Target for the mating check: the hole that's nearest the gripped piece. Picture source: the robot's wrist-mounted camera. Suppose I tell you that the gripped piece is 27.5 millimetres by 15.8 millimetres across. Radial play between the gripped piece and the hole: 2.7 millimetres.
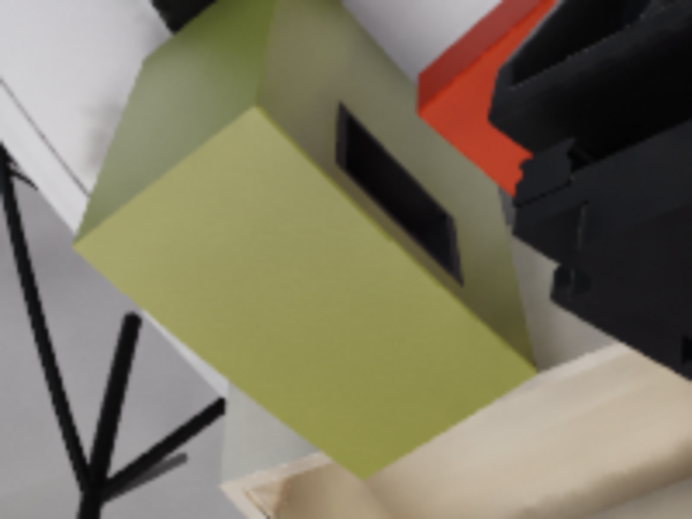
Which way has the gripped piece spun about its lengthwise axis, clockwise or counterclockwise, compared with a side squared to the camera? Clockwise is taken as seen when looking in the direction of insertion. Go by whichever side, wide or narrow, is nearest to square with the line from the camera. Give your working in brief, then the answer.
Across its leading end, its midline runs from (415, 94) to (513, 179)
Square to the camera, that would run from (419, 84) to (511, 190)
So it's rolled about 24° counterclockwise
Final answer: counterclockwise

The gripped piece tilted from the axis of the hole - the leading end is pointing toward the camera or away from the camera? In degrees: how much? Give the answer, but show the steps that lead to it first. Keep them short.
If it were straight, the gripped piece would be seen about 75° from end-on
It's seen about 70° from end-on
Its back end leans 75 - 70 = 5° toward the camera, so its leading end points away from the camera
Final answer: away, 5°

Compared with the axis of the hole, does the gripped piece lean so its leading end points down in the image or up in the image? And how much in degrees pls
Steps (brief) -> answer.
Leading end at (465, 137)
10 mm back along its center line: (501, 106)
If it were straight, that would be at (505, 109)
The difference has a component of 4.5 px up in the image
At about 5.15 px/mm, that's 4.5 / 5.15 = 0.9 mm
Its back end leans asin(0.9 / 10) = 5° that way, so its leading end points down in the image
Final answer: down, 5°

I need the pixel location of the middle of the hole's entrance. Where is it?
(399, 193)

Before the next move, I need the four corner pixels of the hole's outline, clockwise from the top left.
(347, 113), (446, 214), (453, 273), (345, 168)

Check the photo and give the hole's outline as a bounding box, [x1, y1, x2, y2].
[345, 113, 453, 273]

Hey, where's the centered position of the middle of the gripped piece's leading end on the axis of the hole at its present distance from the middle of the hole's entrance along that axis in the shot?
(473, 141)
